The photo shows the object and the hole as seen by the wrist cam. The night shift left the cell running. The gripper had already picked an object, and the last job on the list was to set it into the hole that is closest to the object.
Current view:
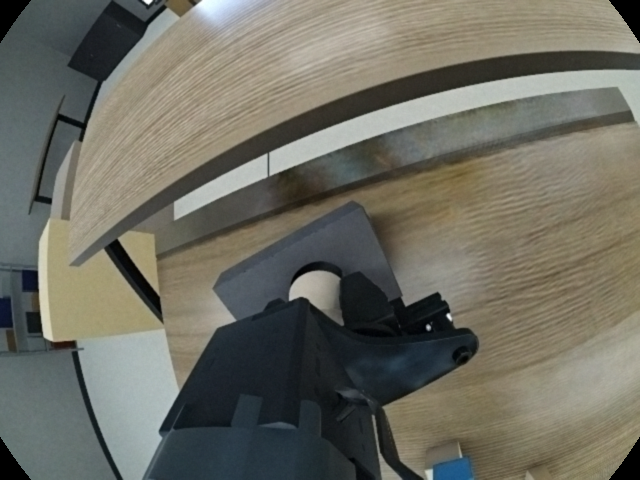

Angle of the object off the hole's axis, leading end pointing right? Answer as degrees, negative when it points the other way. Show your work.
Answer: Leading end at (318, 294)
10 mm back along its center line: (318, 305)
If it were straight, that would be at (320, 304)
The difference has a component of 2.0 px left
At about 2.02 px/mm, that's 2.0 / 2.02 = 1.0 mm
Its back end leans asin(1.0 / 10) = 6° that way, so its leading end points right
So: 6
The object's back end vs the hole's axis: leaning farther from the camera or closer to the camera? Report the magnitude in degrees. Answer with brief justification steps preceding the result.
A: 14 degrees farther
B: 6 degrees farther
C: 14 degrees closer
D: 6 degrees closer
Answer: If it were straight, the object would be seen about 29° from end-on
It's seen about 35° from end-on
Its back end leans 35 - 29 = 6° farther from the camera, so its leading end points closer to the camera
So: B
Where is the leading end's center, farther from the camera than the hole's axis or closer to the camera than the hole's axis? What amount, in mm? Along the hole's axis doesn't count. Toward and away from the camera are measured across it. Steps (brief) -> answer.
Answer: Leading end at (318, 294), hole at (318, 287)
Gap along the axis ≈ 11.6 mm
Pushed straight in, it lands at (315, 284)
Its miss has a component of 3.4 px closer to the camera
Scale that way ≈ 1.55 px/mm
Offset = 3.4 / 1.55 = 2.2 mm
So: closer, 2.2 mm
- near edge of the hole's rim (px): (312, 261)
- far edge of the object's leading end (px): (324, 315)
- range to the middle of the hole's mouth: 14.9 cm
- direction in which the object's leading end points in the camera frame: [-0.05, -0.39, 0.92]
